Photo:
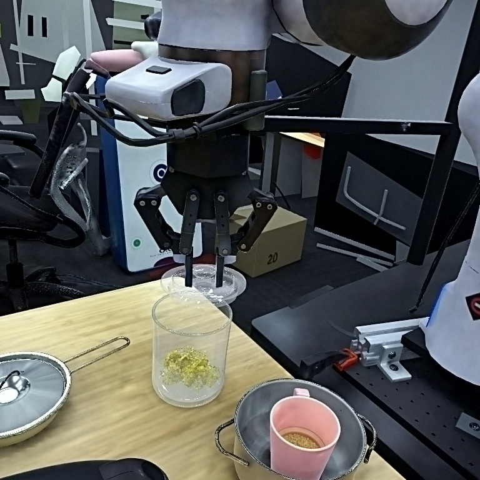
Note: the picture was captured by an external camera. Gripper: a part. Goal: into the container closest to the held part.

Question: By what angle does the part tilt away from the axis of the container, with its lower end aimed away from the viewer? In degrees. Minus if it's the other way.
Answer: -7.8
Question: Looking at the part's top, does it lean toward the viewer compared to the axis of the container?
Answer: no
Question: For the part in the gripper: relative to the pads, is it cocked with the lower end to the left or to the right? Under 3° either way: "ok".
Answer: ok
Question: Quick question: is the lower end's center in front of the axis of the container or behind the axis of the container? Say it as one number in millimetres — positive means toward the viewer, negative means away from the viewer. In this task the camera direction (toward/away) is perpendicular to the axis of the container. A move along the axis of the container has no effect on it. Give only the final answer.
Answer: 2.9
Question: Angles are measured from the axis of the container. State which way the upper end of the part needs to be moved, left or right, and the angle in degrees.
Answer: Right, 1.9 degrees
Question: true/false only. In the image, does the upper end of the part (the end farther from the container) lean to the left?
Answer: true
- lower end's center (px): [203, 294]
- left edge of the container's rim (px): [154, 308]
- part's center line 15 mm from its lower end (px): [203, 280]
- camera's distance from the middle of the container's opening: 49.6 cm
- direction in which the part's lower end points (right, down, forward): [-0.06, 0.96, 0.28]
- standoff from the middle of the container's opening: 23.4 mm
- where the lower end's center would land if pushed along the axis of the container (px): [201, 313]
